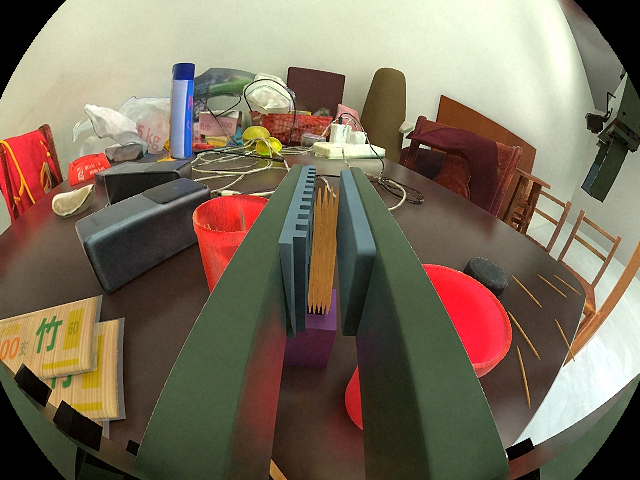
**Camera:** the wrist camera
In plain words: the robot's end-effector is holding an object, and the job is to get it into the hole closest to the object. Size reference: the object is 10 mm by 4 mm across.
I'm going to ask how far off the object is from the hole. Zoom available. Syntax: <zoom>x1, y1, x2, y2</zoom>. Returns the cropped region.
<zoom>250, 240, 370, 360</zoom>
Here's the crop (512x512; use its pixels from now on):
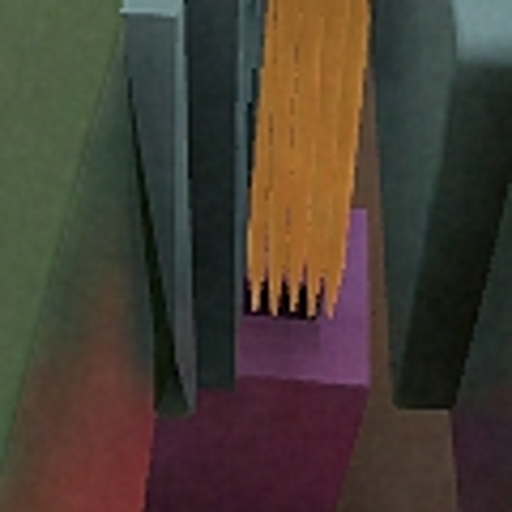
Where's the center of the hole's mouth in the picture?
(273, 299)
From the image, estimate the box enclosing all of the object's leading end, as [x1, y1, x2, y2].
[252, 299, 332, 321]
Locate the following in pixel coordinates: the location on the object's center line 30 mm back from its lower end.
(306, 96)
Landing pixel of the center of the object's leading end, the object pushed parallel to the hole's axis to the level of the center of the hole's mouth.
(289, 329)
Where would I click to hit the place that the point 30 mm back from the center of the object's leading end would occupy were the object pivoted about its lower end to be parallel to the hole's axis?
(329, 94)
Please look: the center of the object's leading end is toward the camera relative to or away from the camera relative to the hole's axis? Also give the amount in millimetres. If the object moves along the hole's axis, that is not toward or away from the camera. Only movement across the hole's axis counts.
toward, 4.2 mm
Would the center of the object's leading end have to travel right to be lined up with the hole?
no
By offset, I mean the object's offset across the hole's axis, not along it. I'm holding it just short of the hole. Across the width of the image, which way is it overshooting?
To the right.
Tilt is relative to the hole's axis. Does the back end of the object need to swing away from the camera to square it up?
Yes
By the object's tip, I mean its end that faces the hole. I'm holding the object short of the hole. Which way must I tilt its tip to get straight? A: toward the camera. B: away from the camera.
A
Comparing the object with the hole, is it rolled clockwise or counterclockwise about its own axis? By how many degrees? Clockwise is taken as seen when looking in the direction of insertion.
counterclockwise, 1°
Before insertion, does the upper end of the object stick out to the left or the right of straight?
left
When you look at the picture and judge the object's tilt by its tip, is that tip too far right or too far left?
The tip is too far right.
